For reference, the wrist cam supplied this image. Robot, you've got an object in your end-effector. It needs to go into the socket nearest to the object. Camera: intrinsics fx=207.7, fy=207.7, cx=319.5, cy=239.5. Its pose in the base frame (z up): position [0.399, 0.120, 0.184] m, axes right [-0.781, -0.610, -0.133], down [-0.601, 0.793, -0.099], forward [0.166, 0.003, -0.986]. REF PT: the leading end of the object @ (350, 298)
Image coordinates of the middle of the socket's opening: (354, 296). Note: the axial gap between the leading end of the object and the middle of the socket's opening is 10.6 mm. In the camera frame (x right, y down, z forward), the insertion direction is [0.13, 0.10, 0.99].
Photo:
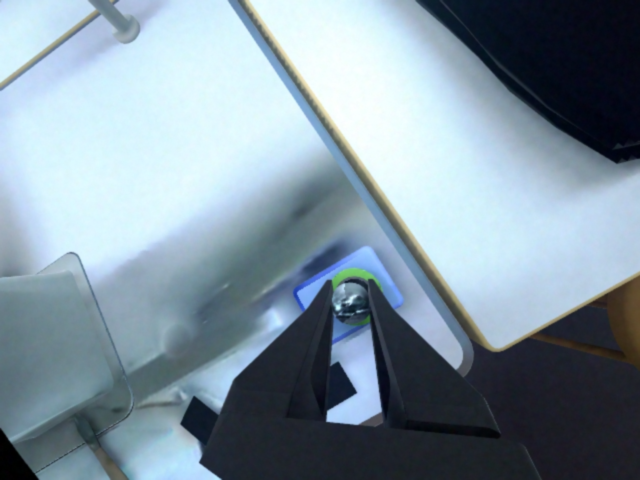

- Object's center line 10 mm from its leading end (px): (350, 307)
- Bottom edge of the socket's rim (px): (355, 315)
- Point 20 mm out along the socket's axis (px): (356, 302)
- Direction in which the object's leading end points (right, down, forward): [0.14, -0.25, 0.96]
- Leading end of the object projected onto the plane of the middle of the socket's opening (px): (350, 296)

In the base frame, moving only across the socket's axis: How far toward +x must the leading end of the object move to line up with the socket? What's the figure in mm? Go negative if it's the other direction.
-2.6

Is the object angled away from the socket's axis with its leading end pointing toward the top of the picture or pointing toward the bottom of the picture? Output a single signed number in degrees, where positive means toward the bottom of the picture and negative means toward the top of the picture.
-20

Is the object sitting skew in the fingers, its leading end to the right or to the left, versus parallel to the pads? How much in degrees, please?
0°

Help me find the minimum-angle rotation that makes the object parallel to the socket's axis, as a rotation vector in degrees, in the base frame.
[16, 12, 0]

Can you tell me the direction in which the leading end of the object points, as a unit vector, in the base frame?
[0.20, -0.28, -0.94]

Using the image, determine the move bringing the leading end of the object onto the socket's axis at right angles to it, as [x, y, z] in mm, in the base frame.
[-2.6, -1.5, 0.0]
